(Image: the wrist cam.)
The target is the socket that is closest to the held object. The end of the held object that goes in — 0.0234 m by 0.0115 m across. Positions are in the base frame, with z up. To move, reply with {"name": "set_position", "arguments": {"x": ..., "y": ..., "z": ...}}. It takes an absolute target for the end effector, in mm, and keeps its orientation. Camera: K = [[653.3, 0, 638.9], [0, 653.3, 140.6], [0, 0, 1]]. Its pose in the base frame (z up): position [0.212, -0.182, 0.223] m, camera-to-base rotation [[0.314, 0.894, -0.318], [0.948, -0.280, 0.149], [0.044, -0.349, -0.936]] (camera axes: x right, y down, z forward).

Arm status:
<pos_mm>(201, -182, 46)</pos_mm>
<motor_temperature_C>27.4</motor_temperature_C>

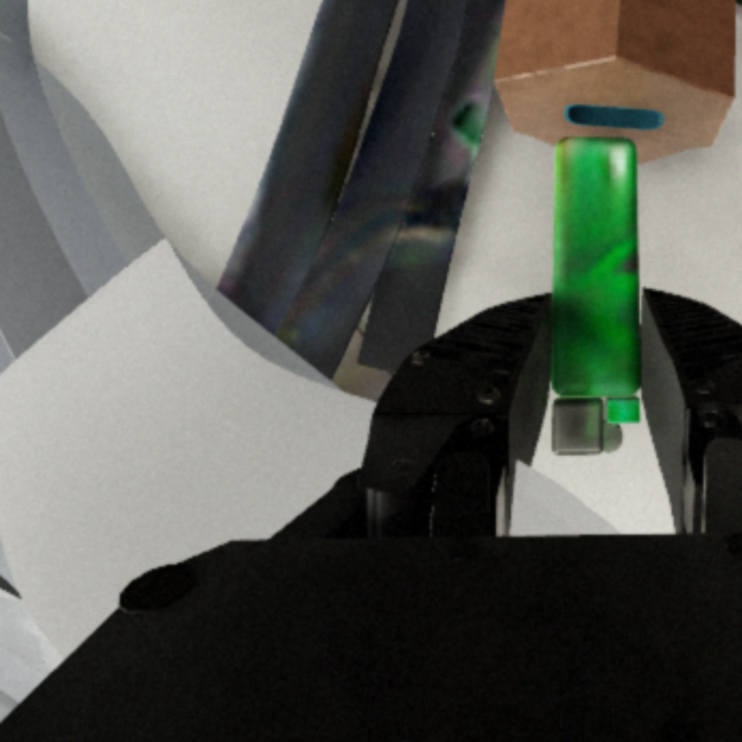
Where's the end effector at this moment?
(201, -182, 46)
